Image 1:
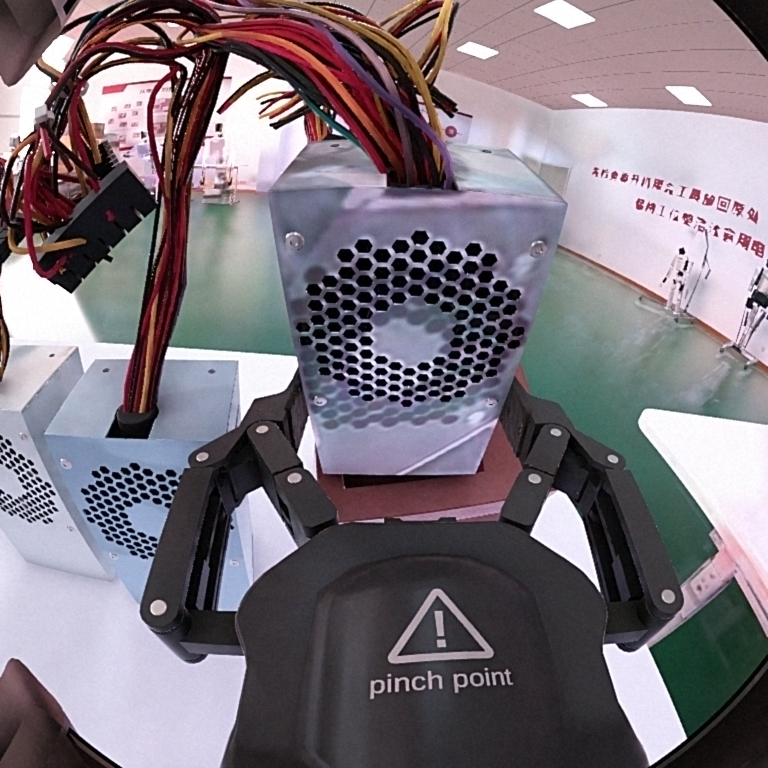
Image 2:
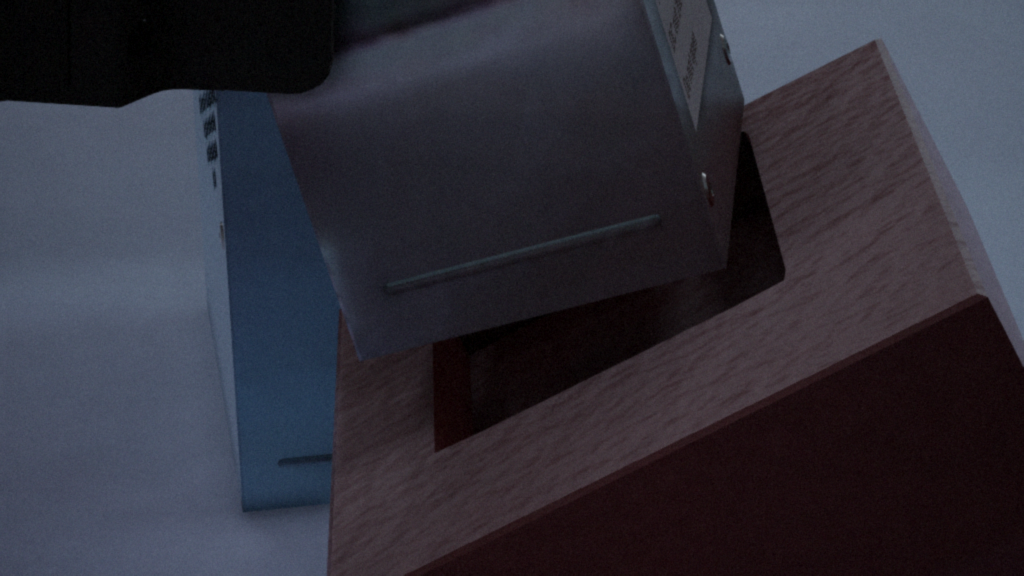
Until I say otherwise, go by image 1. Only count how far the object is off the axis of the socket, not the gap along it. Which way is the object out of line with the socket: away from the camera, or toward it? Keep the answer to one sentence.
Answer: It is out of line toward the camera.

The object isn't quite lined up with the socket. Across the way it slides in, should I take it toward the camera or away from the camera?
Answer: away

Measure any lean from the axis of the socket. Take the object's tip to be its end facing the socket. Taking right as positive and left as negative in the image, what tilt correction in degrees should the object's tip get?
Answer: -2°

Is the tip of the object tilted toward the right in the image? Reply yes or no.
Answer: yes

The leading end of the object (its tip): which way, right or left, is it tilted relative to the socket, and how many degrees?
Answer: Right, 2°

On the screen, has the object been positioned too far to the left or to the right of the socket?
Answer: It has been positioned too far to the left.

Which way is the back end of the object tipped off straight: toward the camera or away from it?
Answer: The back end is tipped away from the camera.

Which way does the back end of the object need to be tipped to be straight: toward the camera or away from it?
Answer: The back end needs to be tipped toward the camera.

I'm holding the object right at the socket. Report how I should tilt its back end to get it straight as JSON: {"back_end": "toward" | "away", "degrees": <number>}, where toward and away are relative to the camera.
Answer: {"back_end": "toward", "degrees": 10}

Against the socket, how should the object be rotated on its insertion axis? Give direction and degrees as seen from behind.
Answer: Anticlockwise 7°

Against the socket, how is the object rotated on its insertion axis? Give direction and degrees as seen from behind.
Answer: Clockwise 7°

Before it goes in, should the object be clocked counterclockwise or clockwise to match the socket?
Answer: counterclockwise
